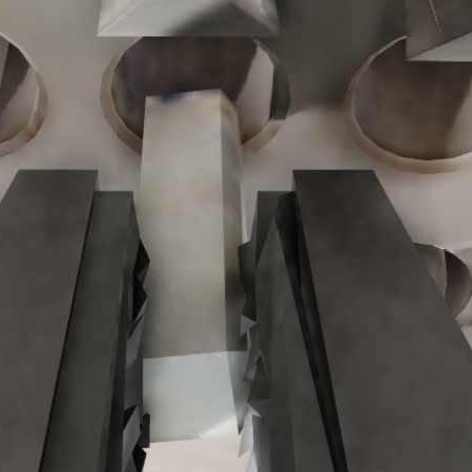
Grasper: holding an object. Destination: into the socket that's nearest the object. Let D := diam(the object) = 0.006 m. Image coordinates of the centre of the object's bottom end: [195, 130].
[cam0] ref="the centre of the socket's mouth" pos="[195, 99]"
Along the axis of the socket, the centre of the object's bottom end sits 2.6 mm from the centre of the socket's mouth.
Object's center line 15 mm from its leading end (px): [195, 262]
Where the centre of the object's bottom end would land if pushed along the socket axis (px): [197, 105]
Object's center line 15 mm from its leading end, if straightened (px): [186, 294]
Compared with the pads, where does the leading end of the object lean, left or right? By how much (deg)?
0°
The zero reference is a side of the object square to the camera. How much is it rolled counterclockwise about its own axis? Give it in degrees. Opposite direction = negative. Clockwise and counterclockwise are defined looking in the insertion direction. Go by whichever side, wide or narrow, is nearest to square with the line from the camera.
+7
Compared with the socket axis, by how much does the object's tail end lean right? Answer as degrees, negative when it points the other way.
+1
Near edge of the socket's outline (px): [198, 27]
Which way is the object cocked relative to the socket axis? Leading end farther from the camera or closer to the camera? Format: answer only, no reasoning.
Farther
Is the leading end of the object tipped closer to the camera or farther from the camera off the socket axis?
Farther
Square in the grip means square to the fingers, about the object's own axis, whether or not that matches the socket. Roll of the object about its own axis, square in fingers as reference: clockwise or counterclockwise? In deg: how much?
7° counterclockwise
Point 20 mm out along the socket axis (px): [183, 319]
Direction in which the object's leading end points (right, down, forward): [0.02, -0.64, 0.77]
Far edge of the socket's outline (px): [191, 163]
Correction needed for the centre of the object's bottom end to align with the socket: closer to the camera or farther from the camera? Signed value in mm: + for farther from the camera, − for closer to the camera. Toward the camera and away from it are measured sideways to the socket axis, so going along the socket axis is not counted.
-0.5
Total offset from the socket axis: 0.5 mm
